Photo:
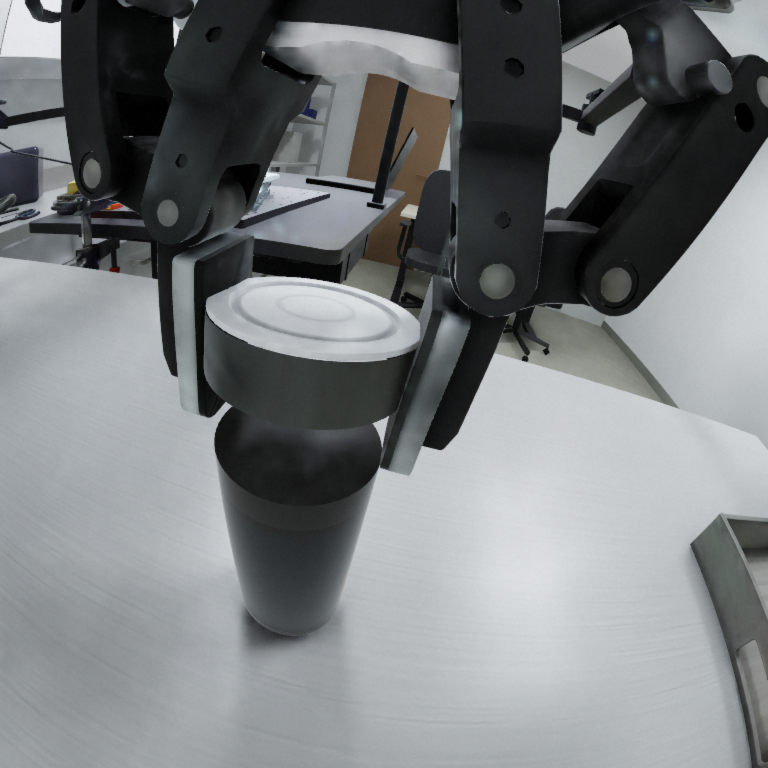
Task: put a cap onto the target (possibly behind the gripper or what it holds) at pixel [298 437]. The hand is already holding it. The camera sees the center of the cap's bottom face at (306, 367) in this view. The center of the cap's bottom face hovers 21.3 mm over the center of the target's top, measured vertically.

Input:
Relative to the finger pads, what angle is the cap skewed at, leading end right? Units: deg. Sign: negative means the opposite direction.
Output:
1

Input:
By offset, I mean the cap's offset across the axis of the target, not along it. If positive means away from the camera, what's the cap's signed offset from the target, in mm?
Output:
-2.6 mm

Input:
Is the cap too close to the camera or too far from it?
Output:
Too close

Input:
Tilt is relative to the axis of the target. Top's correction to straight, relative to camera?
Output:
5° toward the camera.

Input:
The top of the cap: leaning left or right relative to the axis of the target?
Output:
right

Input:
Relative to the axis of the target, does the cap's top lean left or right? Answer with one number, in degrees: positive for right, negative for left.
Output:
2

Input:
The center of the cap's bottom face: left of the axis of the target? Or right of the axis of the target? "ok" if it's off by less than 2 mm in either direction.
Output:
ok

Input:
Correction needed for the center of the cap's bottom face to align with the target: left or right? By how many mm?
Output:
left, 0.3 mm

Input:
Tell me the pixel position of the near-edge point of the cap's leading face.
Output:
(301, 428)

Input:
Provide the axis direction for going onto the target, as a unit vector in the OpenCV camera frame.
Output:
[-0.20, 0.82, 0.54]

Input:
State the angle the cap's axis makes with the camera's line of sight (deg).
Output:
63°

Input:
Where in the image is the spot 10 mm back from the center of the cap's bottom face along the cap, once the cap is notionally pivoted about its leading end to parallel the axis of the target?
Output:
(312, 322)

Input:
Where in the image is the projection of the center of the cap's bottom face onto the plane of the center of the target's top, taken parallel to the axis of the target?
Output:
(299, 445)

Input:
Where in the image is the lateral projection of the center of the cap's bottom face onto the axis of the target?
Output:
(305, 360)
